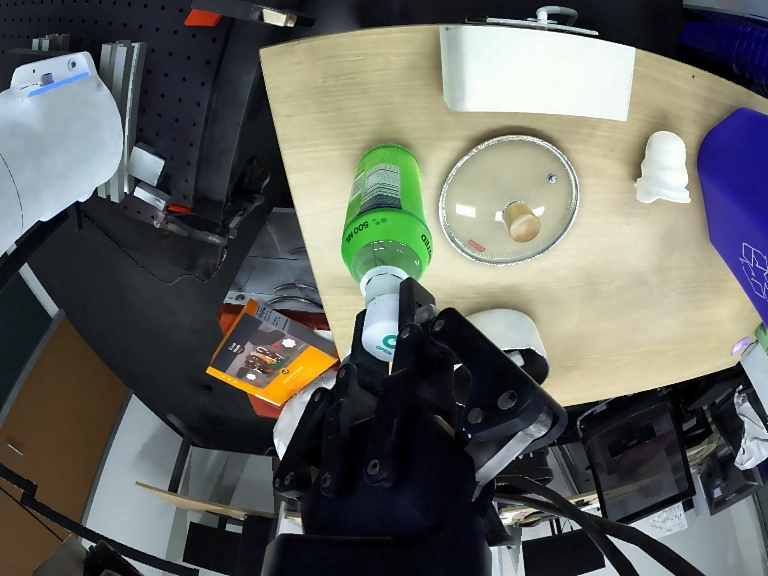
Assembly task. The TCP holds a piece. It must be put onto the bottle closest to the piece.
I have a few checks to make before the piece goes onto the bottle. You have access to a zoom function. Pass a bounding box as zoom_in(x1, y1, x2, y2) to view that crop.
zoom_in(310, 230, 450, 370)
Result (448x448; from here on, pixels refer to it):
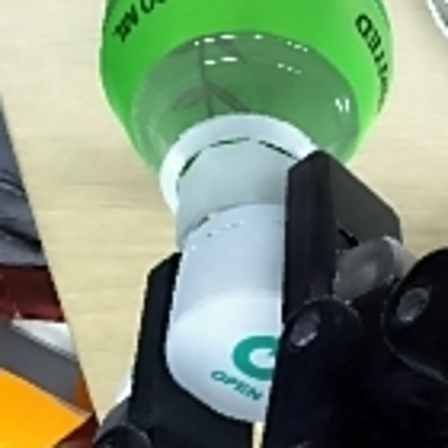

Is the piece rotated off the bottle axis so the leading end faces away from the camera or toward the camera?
away

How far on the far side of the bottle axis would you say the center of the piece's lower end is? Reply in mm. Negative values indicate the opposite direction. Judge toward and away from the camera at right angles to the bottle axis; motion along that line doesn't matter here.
-9.8

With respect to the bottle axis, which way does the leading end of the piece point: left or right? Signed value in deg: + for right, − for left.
4
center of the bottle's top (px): x=242, y=249
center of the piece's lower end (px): x=268, y=272
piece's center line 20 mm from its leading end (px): x=259, y=359
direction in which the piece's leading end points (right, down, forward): [0.09, -0.61, 0.79]
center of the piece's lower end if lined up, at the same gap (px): x=241, y=311
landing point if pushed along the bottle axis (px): x=268, y=211
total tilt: 6°
